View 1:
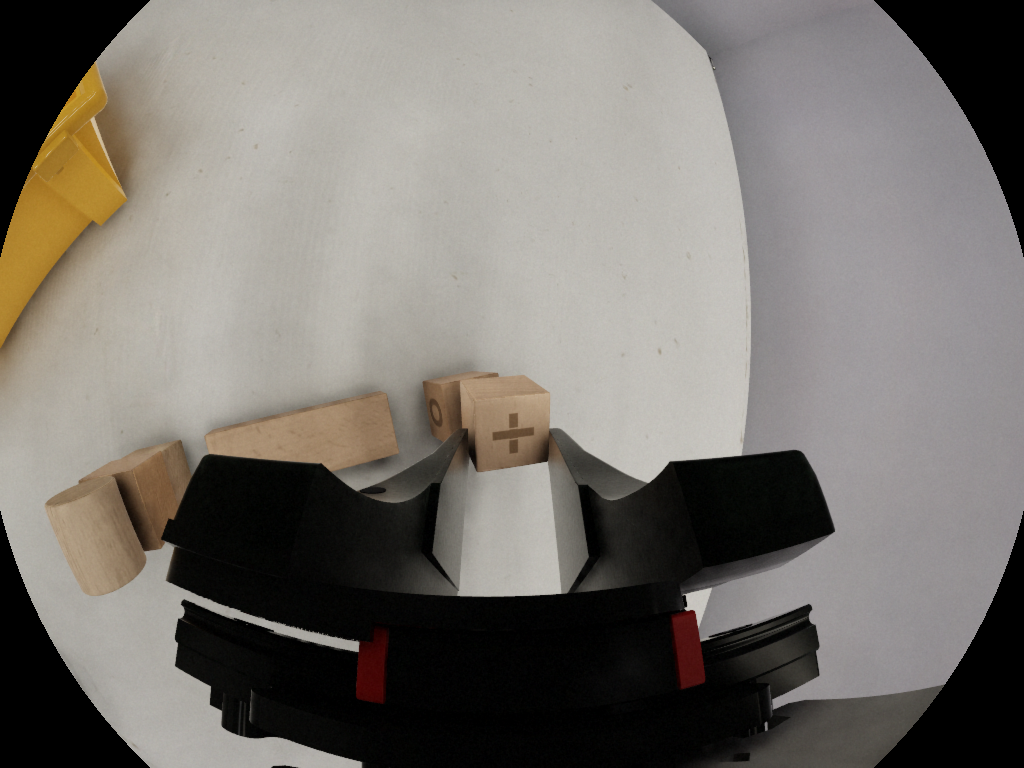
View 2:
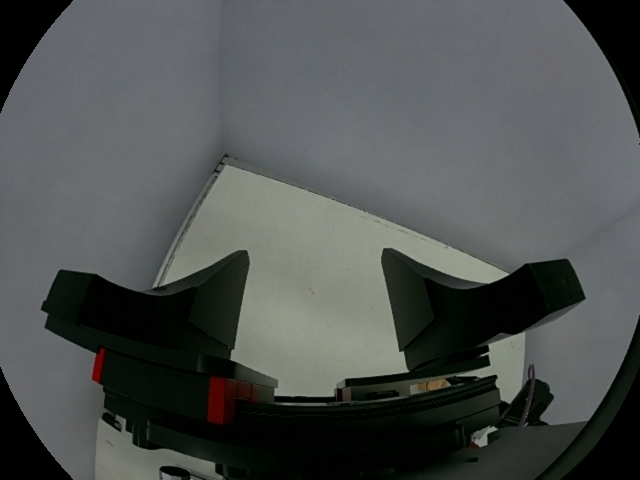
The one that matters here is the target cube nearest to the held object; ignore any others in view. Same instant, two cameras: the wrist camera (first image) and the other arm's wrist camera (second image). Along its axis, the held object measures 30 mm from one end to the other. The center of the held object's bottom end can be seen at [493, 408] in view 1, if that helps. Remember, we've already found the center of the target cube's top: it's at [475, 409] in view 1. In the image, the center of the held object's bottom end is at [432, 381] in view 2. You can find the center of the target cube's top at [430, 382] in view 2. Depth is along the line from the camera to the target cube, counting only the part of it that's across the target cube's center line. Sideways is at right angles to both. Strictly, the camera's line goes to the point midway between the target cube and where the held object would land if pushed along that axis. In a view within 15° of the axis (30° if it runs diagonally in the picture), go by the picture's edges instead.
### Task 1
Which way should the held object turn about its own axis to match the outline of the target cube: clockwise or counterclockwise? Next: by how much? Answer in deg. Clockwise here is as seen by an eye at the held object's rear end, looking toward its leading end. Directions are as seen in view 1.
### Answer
4° counterclockwise

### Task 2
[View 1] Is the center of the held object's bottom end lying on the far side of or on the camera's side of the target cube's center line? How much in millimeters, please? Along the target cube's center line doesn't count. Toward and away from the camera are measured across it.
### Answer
4.1 mm to the far side

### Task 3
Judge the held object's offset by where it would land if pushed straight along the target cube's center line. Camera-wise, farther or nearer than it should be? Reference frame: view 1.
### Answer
Farther

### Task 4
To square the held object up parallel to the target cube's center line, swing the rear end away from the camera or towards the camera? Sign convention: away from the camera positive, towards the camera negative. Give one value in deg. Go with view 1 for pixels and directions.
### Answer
10

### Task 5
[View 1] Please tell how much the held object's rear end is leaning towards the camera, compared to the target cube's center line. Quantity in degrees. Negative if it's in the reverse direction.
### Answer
10

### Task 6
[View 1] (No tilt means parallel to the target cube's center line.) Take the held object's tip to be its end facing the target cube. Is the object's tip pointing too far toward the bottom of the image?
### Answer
No

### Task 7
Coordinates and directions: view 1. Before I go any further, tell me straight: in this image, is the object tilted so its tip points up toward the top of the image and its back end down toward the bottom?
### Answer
Yes

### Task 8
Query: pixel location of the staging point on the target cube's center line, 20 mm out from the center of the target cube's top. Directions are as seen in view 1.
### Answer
[496, 415]

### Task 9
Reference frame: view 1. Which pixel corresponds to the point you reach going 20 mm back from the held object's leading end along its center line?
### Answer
[506, 424]

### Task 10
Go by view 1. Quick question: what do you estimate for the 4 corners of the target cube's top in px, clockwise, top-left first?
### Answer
[440, 384], [499, 371], [507, 432], [451, 448]

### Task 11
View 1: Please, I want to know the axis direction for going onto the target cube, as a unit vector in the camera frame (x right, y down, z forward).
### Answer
[-0.51, -0.06, 0.86]

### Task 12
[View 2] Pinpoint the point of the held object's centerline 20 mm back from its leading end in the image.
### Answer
[439, 383]

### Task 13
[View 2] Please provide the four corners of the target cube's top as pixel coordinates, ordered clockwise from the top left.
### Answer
[425, 377], [435, 375], [435, 387], [425, 390]

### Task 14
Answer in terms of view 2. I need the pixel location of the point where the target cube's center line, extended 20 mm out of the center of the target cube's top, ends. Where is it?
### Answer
[436, 383]

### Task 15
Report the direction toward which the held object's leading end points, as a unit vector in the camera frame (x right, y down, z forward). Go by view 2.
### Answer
[-0.37, 0.14, 0.92]

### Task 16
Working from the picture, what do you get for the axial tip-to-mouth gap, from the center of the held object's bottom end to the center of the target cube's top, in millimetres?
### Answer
9.1

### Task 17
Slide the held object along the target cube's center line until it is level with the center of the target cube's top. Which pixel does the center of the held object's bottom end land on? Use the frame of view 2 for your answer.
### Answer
[430, 381]

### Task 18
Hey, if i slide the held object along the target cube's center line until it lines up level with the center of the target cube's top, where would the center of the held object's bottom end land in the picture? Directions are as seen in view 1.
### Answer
[484, 406]
